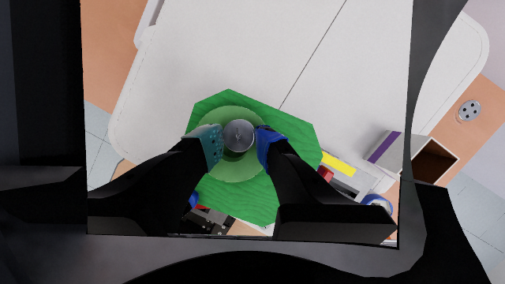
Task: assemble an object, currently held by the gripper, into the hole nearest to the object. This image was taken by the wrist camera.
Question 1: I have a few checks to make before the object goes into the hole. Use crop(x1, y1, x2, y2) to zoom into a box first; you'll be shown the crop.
crop(190, 80, 300, 190)
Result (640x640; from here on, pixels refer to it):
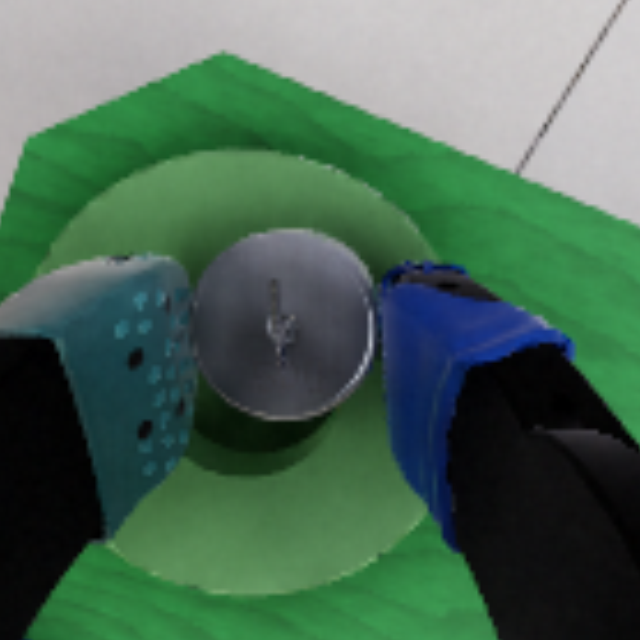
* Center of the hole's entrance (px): (243, 384)
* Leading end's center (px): (294, 314)
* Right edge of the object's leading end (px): (381, 315)
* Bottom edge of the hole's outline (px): (245, 477)
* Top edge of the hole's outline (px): (240, 286)
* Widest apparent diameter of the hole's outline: 198 px
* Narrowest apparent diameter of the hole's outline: 189 px
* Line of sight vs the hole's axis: 15.3°
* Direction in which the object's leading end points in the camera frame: [0.03, -0.17, 0.98]

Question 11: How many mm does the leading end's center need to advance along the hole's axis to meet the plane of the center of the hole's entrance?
Can't tell exactly from this far: roughly 0 to 7 mm. A closer look would help.
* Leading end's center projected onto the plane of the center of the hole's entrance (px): (295, 312)

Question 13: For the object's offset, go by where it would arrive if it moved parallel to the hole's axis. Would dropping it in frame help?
Yes

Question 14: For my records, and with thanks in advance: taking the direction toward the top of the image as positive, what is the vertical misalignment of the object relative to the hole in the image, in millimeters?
+10.7 mm
